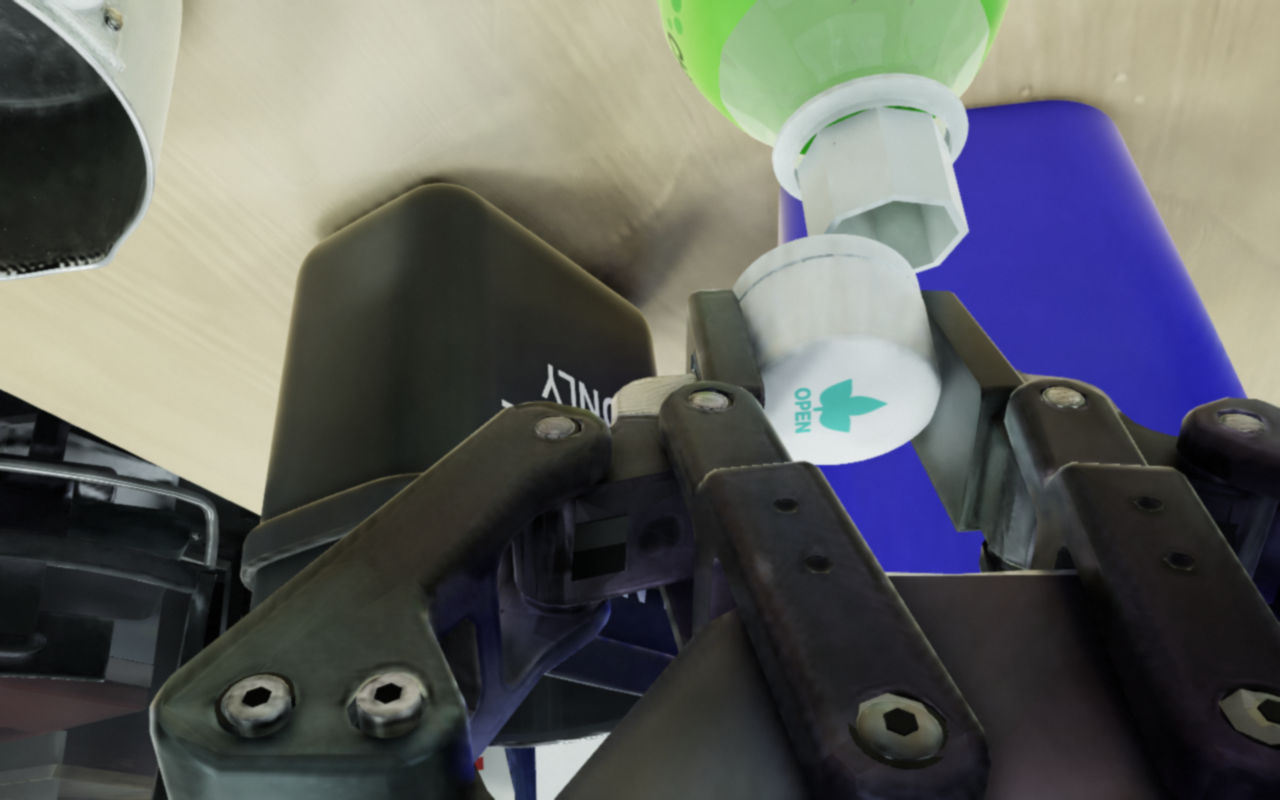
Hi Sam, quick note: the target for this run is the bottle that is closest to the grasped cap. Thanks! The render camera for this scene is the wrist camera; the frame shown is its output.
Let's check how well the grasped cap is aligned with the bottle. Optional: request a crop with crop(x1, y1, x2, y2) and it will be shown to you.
crop(560, 60, 1070, 570)
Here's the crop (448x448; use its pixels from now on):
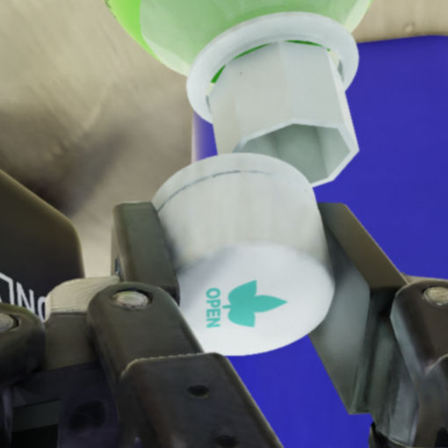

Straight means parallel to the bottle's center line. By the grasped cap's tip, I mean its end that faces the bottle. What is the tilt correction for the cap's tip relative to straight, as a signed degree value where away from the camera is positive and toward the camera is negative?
-13°

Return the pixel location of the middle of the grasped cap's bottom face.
(230, 214)

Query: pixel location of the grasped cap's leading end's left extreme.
(148, 231)

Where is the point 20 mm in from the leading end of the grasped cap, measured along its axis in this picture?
(244, 302)

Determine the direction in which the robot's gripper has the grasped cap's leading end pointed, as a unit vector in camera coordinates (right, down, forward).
[0.00, -0.78, 0.63]

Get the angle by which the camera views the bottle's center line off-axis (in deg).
57°

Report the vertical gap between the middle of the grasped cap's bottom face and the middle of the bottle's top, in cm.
0.92 cm

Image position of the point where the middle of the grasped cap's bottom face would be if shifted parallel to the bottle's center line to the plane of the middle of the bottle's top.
(223, 171)
